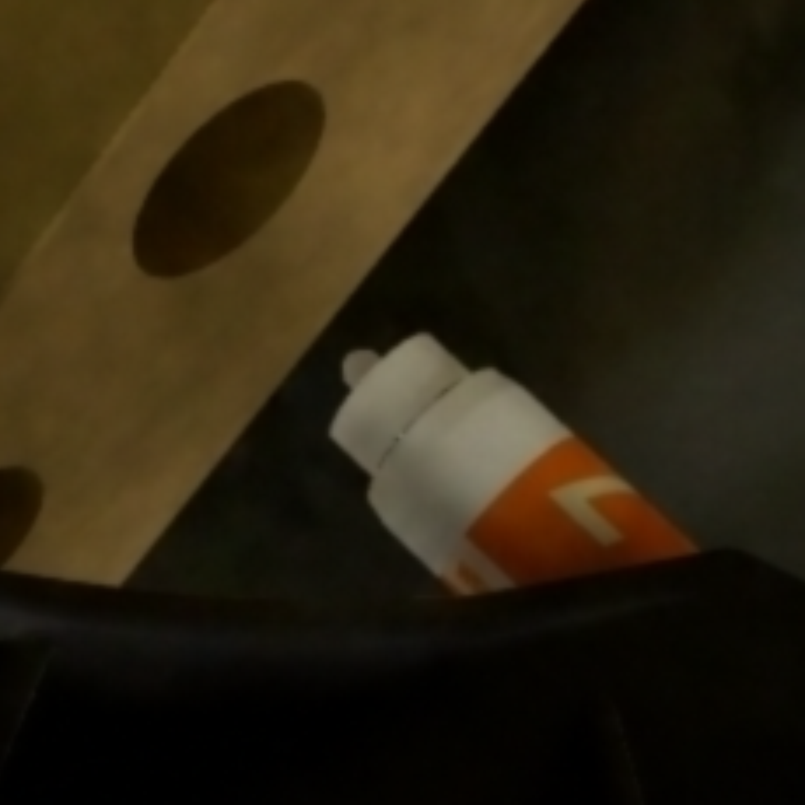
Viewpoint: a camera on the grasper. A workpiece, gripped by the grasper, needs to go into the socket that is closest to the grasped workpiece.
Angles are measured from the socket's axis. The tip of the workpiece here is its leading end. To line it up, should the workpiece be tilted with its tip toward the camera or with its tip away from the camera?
Tilt it 4° with its tip away from the camera.

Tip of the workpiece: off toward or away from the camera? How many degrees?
Toward, 4°

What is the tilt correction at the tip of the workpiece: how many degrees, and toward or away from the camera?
4° away from the camera

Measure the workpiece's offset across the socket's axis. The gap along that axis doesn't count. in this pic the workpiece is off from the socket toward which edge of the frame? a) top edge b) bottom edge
b

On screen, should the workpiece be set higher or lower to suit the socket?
higher

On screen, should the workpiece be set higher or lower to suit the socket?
higher
